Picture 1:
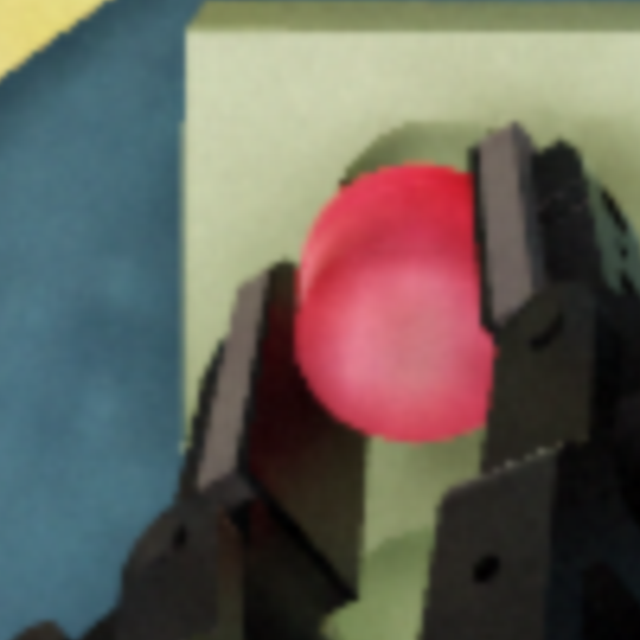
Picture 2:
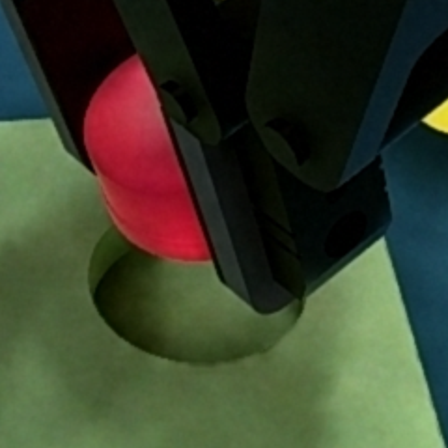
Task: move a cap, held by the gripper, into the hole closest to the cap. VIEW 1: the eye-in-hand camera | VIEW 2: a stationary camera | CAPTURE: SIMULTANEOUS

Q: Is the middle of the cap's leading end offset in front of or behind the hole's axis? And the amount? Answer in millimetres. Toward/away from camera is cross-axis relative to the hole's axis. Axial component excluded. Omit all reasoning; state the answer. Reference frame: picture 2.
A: 3 mm behind
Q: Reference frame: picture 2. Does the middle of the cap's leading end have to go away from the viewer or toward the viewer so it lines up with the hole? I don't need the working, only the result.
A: Toward
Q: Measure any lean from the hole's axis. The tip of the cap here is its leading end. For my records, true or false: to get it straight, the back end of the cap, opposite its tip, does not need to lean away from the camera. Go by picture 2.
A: False
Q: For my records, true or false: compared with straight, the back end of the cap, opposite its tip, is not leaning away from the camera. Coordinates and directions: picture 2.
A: True
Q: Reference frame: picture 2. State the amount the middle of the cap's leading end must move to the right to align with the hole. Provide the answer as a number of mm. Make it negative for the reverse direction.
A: -2
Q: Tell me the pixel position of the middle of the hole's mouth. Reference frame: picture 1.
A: [442, 230]
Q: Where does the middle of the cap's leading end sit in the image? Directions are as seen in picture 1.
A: [417, 266]
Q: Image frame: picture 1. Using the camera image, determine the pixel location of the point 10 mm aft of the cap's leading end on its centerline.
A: [417, 317]
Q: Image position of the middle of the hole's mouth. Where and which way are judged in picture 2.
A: [196, 274]
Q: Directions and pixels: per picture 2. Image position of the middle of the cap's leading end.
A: [212, 176]
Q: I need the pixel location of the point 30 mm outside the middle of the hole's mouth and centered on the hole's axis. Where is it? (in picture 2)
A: [198, 128]
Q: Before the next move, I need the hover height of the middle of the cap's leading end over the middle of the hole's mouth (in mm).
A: 18
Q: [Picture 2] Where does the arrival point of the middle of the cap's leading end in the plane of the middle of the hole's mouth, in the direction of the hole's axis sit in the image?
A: [210, 257]
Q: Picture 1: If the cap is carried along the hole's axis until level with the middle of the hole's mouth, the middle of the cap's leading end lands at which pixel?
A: [420, 213]
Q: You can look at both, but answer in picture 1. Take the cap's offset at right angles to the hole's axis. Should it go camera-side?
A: No.
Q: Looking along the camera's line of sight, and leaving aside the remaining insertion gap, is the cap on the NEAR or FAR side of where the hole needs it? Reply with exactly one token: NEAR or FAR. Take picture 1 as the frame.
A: NEAR
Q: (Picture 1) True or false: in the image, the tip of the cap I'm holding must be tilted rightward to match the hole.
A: True
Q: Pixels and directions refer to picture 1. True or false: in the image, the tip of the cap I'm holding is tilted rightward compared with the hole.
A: False
